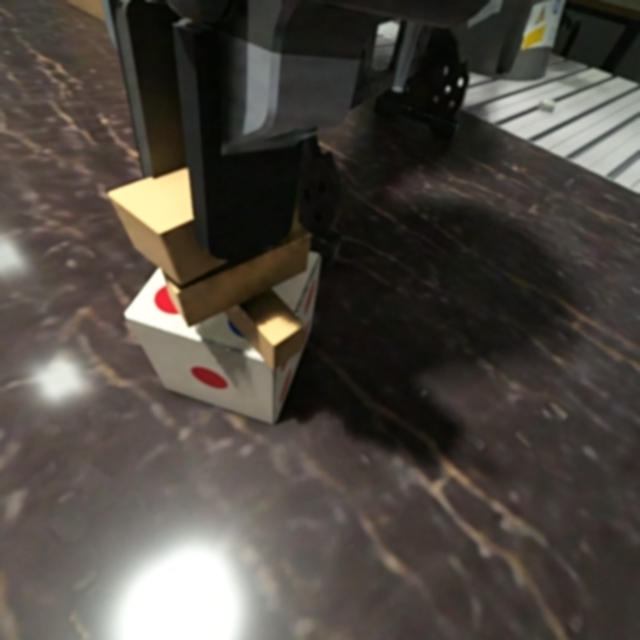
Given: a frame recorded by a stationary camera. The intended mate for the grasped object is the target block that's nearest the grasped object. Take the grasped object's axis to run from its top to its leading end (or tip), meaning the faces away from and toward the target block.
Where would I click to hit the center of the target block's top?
[239, 246]
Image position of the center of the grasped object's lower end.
[221, 235]
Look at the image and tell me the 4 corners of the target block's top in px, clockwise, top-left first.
[153, 260], [287, 210], [313, 234], [177, 293]
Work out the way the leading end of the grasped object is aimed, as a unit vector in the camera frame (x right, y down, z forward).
[-0.05, 0.59, 0.80]
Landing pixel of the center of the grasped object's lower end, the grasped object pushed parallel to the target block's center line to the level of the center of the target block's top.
[223, 252]
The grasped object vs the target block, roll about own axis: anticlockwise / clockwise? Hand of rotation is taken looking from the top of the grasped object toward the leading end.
Anticlockwise
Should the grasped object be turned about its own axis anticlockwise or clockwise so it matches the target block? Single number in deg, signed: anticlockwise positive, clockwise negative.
-3.8
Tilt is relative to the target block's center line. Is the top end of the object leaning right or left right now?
Left
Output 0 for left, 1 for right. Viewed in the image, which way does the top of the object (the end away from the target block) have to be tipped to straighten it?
1
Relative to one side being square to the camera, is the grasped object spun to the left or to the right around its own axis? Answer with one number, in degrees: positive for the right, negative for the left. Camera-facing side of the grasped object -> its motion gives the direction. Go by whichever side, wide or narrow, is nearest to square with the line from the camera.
+25.1
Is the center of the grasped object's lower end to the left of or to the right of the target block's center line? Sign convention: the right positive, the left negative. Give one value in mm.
-4.4
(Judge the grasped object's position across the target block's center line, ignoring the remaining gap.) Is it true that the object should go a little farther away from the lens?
Yes
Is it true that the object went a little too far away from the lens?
No
